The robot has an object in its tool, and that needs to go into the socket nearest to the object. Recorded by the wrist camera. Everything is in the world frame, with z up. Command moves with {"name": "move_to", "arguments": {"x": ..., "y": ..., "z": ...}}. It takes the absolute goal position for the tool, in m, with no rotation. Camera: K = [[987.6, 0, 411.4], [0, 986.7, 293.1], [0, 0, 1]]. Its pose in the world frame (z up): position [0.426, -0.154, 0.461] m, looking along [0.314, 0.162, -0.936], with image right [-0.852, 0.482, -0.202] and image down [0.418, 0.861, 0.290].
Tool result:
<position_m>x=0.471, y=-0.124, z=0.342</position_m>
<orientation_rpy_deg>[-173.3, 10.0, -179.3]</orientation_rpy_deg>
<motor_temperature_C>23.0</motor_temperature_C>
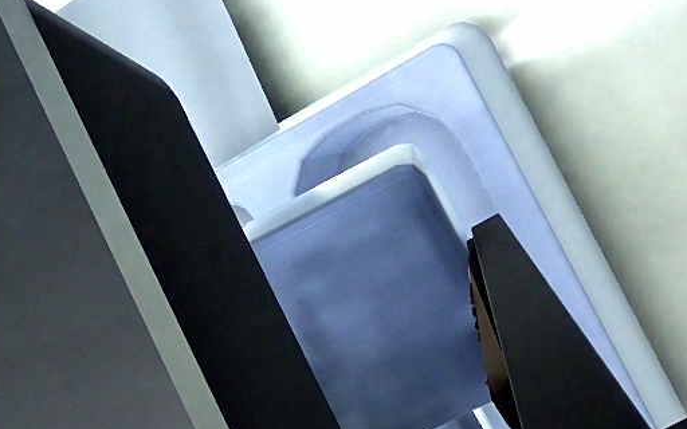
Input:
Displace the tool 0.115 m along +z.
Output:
{"name": "move_to", "arguments": {"x": 0.471, "y": -0.124, "z": 0.457}}
